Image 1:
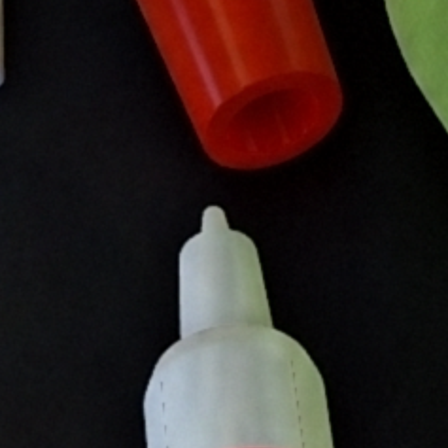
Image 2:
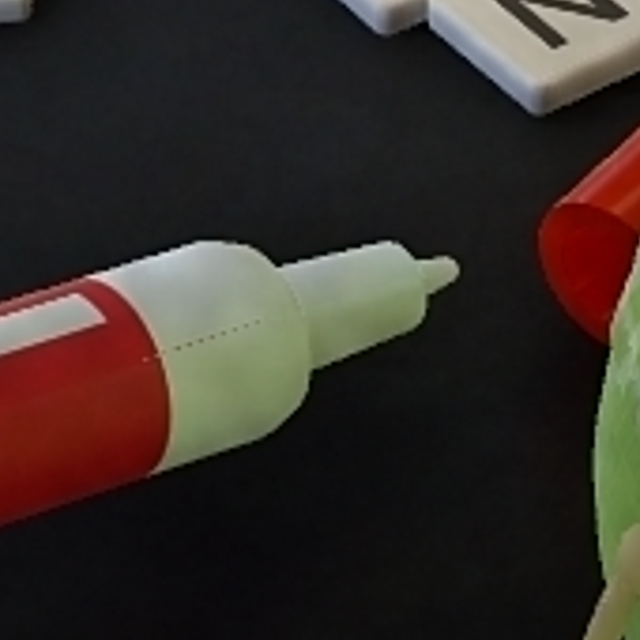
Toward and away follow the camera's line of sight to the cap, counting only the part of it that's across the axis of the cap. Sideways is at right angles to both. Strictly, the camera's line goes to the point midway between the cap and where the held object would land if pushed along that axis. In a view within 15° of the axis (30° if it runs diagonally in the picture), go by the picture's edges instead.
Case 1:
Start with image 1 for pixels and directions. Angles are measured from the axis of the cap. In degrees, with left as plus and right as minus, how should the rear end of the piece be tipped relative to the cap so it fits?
-10°
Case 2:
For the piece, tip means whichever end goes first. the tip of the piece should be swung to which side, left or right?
left
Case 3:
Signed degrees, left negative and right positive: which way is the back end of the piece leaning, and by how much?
-10°
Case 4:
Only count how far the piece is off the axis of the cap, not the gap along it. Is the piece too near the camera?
Yes
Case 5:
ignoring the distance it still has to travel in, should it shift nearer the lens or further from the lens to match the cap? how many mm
further from the lens, 3.7 mm
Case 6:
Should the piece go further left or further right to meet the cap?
right
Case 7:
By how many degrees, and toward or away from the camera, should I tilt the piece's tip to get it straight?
13 degrees, toward the camera.
